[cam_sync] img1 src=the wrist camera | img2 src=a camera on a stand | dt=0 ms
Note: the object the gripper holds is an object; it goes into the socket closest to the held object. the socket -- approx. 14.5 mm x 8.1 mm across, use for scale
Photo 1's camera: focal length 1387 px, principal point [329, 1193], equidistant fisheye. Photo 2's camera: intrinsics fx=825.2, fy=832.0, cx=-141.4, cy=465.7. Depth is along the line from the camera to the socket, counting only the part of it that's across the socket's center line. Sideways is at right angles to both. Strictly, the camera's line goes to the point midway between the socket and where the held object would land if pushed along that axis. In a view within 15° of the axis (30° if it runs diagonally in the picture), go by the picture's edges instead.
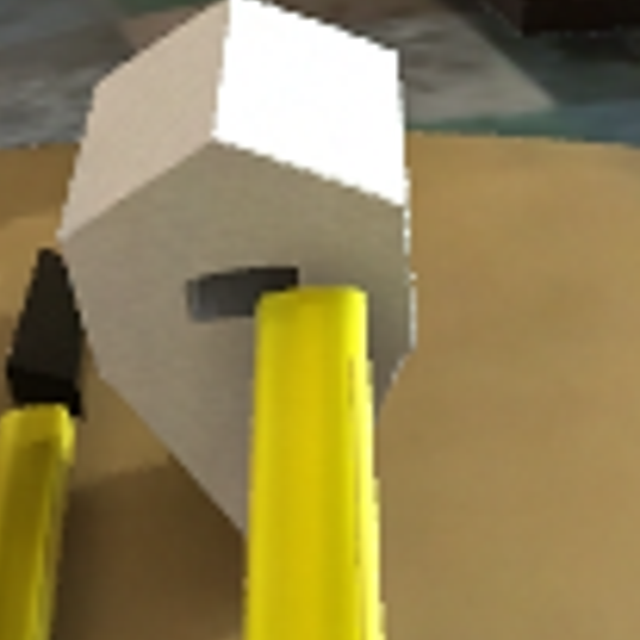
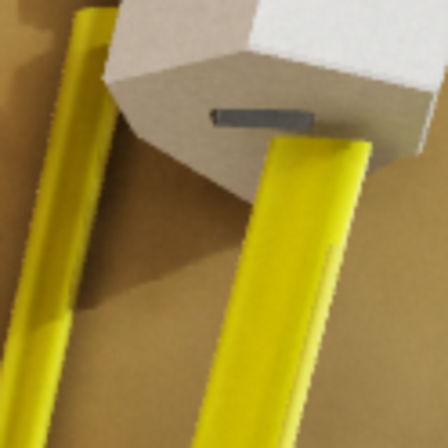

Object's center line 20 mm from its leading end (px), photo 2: [282, 283]
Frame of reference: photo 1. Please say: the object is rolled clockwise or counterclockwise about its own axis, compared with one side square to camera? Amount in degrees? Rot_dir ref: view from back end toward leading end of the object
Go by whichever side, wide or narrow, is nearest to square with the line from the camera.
6° counterclockwise
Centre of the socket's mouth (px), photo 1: [243, 293]
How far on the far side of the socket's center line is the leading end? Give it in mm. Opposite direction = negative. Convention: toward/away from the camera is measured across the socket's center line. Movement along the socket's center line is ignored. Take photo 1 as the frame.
0.0
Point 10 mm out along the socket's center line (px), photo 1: [239, 339]
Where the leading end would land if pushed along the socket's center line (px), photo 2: [324, 125]
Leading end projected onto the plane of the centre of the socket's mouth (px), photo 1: [311, 295]
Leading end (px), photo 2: [319, 143]
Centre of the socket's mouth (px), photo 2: [261, 119]
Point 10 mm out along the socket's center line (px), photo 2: [243, 187]
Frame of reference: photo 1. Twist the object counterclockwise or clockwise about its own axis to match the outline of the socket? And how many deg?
0°
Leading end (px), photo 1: [311, 307]
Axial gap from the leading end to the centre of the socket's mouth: 2.6 mm
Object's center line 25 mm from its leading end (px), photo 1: [310, 441]
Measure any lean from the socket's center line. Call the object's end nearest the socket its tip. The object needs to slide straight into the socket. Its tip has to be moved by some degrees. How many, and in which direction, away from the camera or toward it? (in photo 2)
3 degrees, away from the camera.
